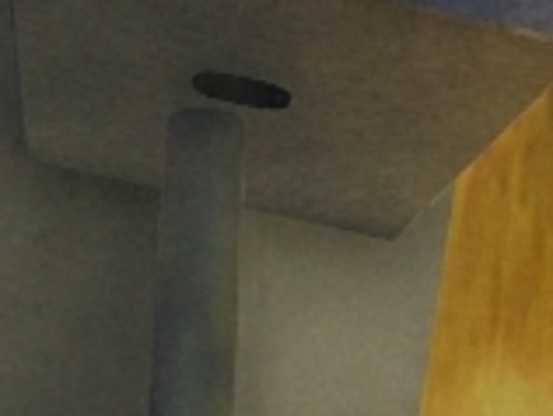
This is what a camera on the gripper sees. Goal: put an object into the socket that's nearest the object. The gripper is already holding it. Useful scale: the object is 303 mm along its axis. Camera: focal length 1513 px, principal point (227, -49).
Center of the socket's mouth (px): (241, 91)
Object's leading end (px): (205, 122)
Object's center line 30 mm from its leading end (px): (195, 335)
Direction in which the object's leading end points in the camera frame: [0.03, -0.80, 0.61]
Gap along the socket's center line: 5 mm
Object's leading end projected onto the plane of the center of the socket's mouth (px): (213, 85)
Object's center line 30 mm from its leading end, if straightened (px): (156, 347)

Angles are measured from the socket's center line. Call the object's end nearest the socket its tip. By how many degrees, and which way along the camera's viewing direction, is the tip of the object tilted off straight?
15° away from the camera

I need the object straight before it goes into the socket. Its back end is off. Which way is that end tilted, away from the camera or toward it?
Toward the camera.

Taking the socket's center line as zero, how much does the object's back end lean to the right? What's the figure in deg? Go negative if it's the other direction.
8
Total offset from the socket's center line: 4 mm
